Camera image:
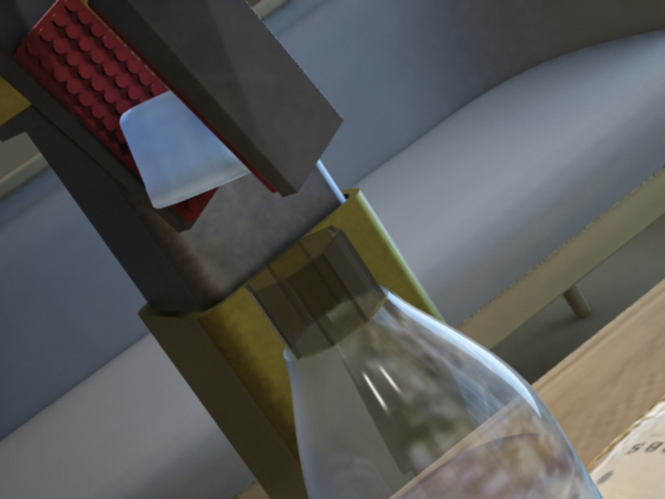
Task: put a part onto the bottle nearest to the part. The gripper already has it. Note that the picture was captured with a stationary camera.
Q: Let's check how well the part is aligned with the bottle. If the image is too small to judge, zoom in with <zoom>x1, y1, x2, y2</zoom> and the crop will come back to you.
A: <zoom>40, 50, 370, 380</zoom>
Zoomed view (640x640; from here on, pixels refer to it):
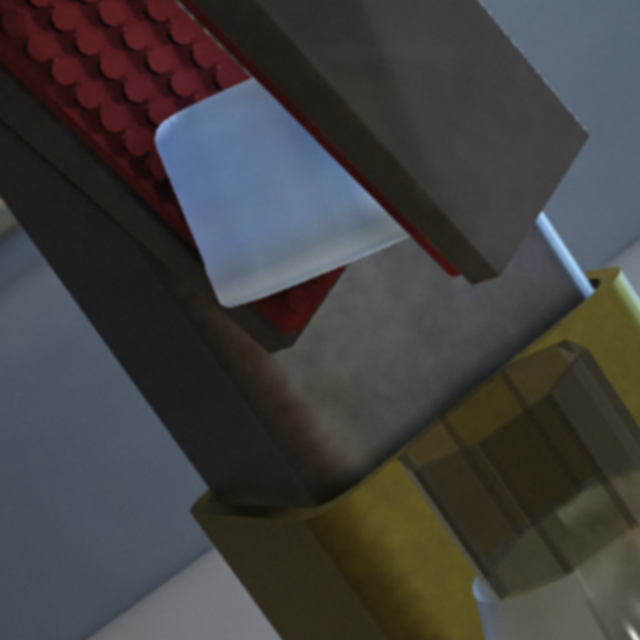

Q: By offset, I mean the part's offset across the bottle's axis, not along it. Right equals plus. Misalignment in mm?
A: -4 mm

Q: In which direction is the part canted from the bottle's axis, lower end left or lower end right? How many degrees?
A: 10.9 degrees left

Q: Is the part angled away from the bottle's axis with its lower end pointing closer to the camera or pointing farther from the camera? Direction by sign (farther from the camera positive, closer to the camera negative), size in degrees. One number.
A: -7.9

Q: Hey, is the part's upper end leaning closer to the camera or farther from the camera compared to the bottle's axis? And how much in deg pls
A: 7.9 degrees farther

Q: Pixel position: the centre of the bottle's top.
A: [490, 404]

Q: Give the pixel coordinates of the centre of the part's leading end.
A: [352, 258]

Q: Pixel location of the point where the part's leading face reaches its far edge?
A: [348, 256]

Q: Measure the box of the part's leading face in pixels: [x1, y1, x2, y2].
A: [223, 204, 480, 312]

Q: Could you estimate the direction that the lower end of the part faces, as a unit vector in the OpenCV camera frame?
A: [0.38, 0.92, 0.11]

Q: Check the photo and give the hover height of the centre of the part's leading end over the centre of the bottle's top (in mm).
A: 23

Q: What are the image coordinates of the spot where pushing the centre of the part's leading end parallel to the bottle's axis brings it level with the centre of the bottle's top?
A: [461, 419]
